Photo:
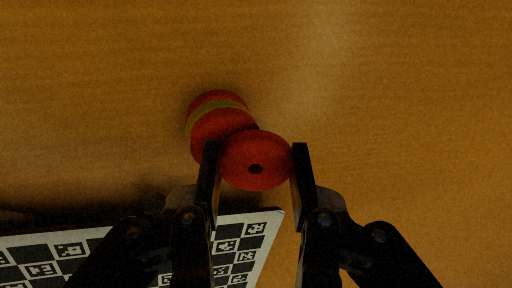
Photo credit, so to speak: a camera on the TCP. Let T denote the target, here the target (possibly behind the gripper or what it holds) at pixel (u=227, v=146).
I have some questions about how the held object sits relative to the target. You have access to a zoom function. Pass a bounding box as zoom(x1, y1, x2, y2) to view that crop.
zoom(140, 60, 320, 240)
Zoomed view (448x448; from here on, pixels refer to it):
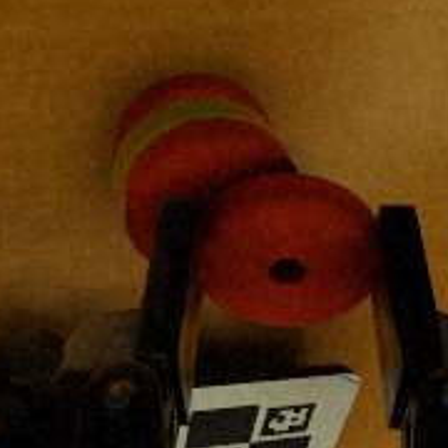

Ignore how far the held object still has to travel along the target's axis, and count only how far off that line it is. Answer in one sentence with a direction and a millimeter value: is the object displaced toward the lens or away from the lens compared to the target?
It is displaced 6.0 mm away from the lens.

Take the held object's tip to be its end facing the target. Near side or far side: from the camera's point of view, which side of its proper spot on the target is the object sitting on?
Far side

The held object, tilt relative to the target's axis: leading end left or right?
Right

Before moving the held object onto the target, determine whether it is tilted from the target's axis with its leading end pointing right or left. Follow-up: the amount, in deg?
15.5° right

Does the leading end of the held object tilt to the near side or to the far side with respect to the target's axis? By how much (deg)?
1.8° to the near side

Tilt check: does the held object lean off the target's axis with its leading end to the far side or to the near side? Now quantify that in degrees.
1.8° to the near side

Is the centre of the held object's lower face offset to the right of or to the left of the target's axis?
Right

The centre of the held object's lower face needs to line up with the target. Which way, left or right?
Left
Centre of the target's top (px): (217, 215)
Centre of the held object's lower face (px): (287, 238)
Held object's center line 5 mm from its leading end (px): (287, 256)
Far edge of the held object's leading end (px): (306, 295)
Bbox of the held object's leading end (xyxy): [196, 169, 379, 296]
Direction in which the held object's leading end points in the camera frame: [0.00, -0.69, 0.72]
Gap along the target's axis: 7.5 mm
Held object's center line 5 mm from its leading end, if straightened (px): (294, 254)
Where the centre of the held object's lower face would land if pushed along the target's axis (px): (278, 216)
